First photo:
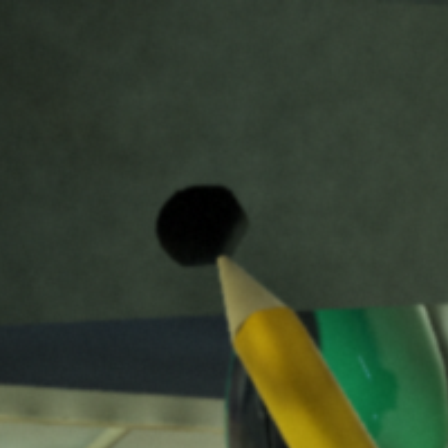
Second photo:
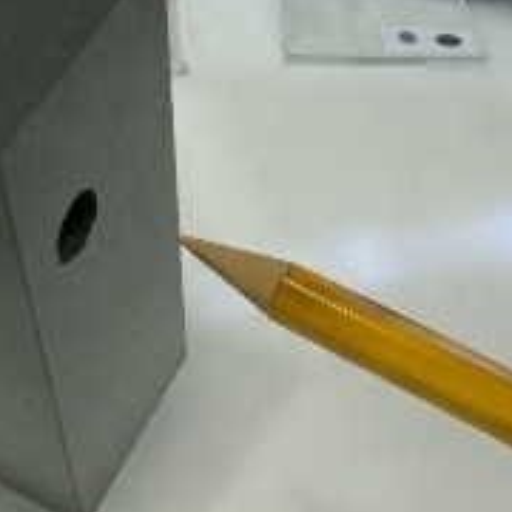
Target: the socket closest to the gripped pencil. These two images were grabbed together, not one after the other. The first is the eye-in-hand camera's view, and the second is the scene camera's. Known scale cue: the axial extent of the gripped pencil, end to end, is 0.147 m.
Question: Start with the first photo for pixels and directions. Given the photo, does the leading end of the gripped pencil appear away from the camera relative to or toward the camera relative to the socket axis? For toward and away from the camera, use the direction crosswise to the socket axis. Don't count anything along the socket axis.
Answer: toward

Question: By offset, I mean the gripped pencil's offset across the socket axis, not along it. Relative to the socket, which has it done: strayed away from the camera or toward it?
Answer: toward

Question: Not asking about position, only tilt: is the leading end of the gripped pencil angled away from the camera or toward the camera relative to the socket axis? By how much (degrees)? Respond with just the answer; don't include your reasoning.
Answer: 6° toward

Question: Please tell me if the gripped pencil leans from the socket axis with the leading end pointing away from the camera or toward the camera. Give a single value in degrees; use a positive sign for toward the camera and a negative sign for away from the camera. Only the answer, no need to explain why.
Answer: 6
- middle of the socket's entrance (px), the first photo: (203, 226)
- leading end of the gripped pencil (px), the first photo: (221, 257)
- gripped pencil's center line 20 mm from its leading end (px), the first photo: (289, 373)
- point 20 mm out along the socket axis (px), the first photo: (255, 318)
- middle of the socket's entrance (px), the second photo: (77, 226)
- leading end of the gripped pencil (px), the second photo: (178, 237)
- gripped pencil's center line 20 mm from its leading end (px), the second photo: (331, 315)
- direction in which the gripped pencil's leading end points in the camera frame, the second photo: [-0.78, -0.41, 0.47]
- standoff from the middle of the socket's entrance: 12.7 mm
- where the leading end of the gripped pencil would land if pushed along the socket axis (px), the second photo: (87, 202)
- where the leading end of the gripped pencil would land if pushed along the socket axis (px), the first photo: (189, 201)

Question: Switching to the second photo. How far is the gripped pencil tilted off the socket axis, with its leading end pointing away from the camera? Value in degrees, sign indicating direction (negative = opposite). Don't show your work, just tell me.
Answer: 0

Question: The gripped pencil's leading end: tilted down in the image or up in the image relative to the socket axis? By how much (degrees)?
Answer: 6° up

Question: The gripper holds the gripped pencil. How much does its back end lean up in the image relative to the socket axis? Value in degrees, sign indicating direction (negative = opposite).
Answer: -6

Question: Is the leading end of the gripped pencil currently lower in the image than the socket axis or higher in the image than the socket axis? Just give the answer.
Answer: higher

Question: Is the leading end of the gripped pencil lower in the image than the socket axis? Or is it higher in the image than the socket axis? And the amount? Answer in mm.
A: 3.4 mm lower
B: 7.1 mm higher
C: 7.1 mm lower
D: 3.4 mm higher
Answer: D
